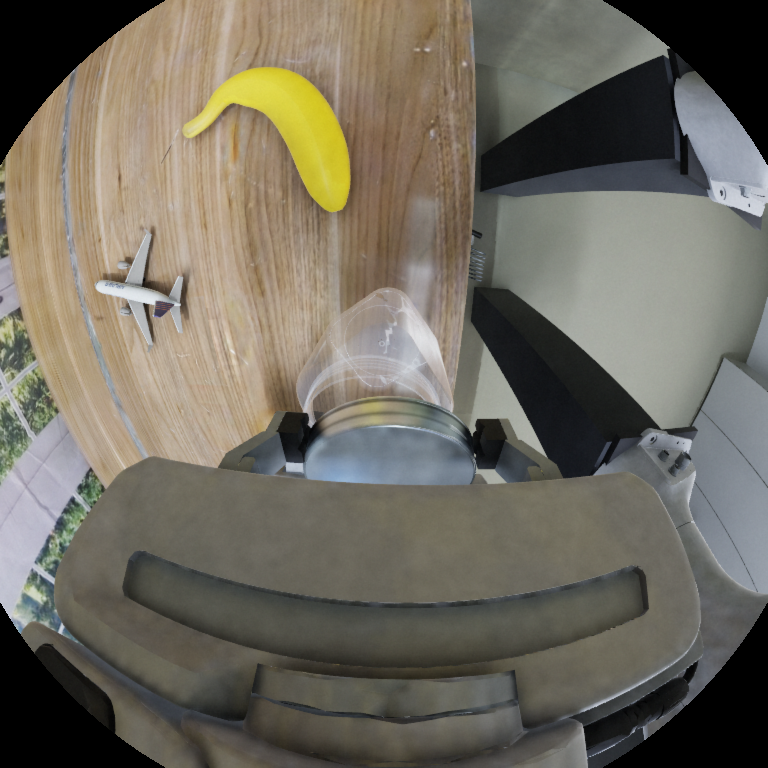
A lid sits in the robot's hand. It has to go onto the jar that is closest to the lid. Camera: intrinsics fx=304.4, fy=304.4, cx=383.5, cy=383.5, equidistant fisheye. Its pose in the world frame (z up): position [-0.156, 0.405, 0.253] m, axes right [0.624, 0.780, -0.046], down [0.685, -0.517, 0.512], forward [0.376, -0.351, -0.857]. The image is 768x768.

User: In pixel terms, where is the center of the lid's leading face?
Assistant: [389, 455]

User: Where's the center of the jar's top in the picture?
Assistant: [369, 437]

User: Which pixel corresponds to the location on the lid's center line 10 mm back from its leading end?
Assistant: [389, 472]

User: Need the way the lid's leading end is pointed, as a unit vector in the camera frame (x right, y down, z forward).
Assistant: [0.03, -0.66, 0.75]

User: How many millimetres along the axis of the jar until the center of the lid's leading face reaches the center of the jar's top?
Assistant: 13.2 mm

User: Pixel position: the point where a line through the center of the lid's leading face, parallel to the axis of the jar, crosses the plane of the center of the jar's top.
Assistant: [390, 438]

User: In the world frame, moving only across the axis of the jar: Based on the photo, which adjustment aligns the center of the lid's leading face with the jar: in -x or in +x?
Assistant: -x

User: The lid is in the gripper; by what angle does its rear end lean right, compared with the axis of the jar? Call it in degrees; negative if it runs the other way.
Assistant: 2

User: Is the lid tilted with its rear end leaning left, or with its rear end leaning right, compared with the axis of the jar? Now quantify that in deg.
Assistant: 2° right

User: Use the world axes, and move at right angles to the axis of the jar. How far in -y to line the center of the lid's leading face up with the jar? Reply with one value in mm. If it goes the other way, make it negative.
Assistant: 8.4

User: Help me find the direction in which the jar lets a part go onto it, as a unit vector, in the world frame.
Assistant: [0.00, 0.00, -1.00]

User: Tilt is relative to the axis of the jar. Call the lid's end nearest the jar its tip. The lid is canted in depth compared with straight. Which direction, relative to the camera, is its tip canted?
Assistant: Toward the camera

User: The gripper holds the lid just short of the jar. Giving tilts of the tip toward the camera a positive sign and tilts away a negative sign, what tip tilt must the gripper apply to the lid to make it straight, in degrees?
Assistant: -10°

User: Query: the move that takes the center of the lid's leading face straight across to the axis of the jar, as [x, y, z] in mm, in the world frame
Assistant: [-7.3, -8.4, 0.0]

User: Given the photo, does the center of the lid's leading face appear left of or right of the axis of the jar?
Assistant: right

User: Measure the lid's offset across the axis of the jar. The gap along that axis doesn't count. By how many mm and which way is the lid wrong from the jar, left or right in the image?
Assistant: 11.1 mm right

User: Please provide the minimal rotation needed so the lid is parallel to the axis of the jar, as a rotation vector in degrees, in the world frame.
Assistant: [-6, -9, 0]
